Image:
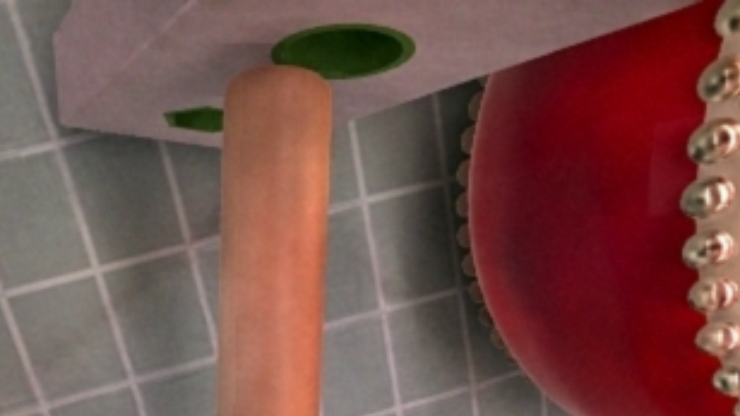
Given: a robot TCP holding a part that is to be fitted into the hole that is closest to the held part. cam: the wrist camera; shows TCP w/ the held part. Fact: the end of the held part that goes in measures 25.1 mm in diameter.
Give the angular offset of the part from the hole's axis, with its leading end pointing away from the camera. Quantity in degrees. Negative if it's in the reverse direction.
4
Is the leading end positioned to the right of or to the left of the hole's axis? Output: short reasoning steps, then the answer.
Leading end at [277, 83], hole at [341, 54]
Gap along the axis ≈ 6.2 mm
Pushed straight in, it lands at [278, 52]
Its miss has a component of 63.2 px to the left
Scale that way ≈ 4.42 px/mm
Offset = 63.2 / 4.42 = 14.3 mm
=> Left
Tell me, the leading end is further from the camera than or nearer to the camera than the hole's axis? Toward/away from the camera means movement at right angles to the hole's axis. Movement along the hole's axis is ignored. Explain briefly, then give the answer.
Leading end at [277, 83], hole at [341, 54]
Gap along the axis ≈ 6.2 mm
Pushed straight in, it lands at [278, 52]
Its miss has a component of 4.3 px nearer to the camera
Scale that way ≈ 1.71 px/mm
Offset = 4.3 / 1.71 = 2.5 mm
=> Nearer
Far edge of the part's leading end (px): [279, 102]
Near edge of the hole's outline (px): [346, 29]
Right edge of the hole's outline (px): [402, 53]
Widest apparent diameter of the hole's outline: 121 px
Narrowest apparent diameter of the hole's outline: 46 px
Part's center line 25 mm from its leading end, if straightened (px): [275, 200]
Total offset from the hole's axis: 14.5 mm
